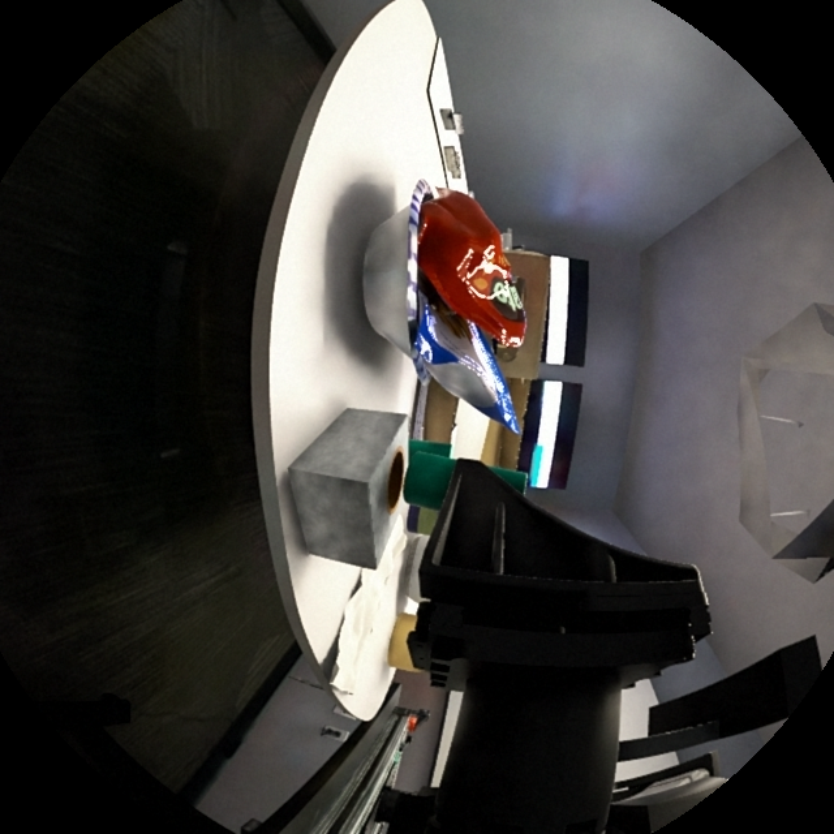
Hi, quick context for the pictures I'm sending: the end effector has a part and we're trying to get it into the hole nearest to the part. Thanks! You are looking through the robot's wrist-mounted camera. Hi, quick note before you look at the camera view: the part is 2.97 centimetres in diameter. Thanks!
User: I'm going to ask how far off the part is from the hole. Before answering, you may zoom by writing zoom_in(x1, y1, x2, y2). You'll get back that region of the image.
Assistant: zoom_in(350, 390, 490, 530)
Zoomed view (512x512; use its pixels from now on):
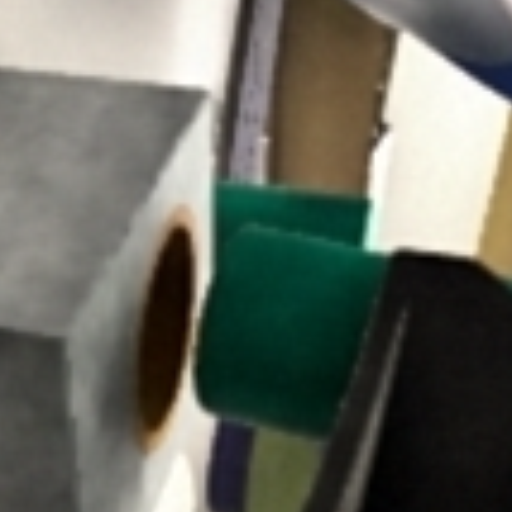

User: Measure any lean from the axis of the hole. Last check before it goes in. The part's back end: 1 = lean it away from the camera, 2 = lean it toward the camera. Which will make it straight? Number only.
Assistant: 1

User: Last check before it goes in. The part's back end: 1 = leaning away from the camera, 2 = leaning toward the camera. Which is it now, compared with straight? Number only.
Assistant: 2

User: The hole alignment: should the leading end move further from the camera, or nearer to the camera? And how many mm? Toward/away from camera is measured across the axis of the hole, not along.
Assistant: Hard to tell from this view: somewhere between 4 mm nearer and 10 mm further. A closer look or another angle would help.

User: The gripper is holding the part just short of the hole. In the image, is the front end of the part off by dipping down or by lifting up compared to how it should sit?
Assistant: up

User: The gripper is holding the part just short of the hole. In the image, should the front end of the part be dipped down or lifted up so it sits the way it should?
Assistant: down
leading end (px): (228, 319)
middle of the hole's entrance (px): (168, 329)
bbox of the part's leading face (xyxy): [189, 223, 262, 413]
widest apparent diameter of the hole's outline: 212 px
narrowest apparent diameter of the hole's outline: 50 px
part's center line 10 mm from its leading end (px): (291, 334)
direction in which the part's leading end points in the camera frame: [-0.94, -0.17, 0.31]
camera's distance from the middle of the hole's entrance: 18.5 cm
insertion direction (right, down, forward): [-0.98, -0.10, 0.19]
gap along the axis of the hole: 9 mm
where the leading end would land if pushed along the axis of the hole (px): (167, 310)
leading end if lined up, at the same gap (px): (228, 338)
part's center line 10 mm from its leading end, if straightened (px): (294, 328)
